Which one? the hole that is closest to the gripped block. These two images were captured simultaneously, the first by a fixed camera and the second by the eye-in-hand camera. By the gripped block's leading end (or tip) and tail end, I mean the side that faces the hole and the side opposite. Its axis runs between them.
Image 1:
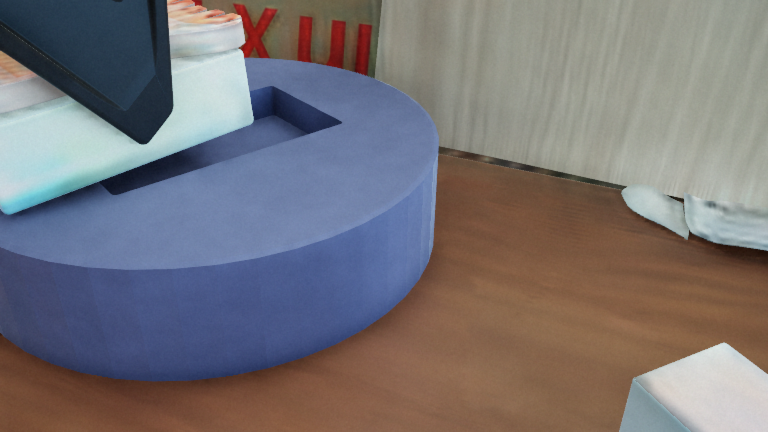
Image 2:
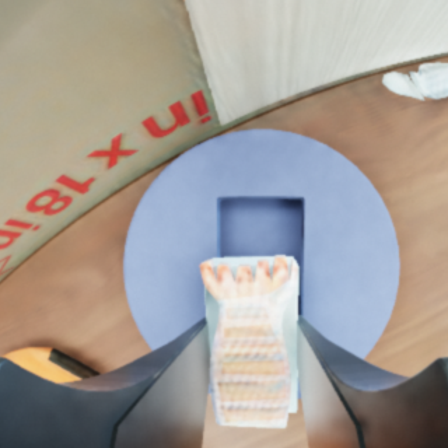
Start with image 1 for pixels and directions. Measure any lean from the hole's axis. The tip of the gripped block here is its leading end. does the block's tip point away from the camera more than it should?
yes

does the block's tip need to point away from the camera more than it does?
no

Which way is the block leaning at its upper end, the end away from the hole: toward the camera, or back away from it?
Toward the camera

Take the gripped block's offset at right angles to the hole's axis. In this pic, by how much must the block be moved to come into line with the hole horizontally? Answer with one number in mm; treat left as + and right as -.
-25 mm

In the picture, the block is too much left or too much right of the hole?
Too much left

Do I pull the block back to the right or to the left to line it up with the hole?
right

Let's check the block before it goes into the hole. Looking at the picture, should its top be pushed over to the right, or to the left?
Right

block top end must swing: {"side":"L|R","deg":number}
{"side":"R","deg":4}

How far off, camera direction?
6 mm too close to the camera.

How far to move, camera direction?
6 mm away from the camera.
